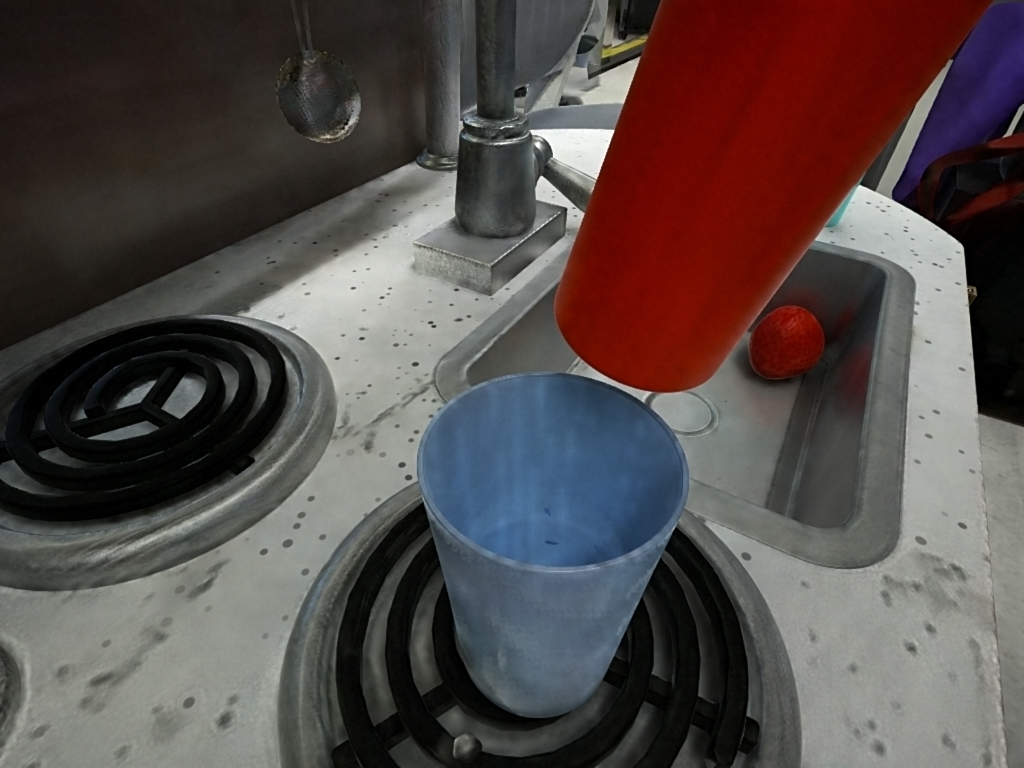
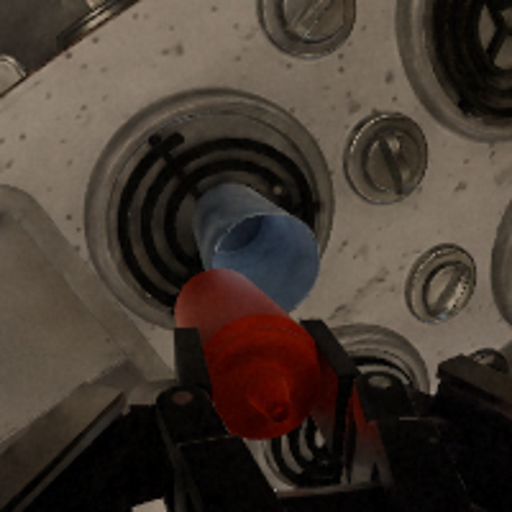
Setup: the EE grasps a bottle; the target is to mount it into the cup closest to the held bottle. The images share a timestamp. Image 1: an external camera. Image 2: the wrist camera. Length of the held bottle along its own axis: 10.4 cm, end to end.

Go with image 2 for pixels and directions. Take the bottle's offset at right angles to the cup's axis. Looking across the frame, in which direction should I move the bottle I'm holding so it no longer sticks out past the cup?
To the right.
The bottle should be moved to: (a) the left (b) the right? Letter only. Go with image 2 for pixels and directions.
b
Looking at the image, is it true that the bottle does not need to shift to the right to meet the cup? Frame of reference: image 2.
No
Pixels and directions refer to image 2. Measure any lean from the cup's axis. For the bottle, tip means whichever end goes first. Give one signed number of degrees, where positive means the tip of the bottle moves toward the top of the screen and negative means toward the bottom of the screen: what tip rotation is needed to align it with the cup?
13
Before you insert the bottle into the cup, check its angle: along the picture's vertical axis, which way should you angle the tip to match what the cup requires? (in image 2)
Up
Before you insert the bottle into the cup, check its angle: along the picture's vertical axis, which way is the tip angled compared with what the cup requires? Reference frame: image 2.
Down
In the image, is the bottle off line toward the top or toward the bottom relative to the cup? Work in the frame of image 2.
Toward the bottom
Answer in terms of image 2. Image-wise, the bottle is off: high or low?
Low
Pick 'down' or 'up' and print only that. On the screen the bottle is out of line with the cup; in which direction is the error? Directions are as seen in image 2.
down
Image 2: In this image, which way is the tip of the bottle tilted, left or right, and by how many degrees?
Right, 6 degrees
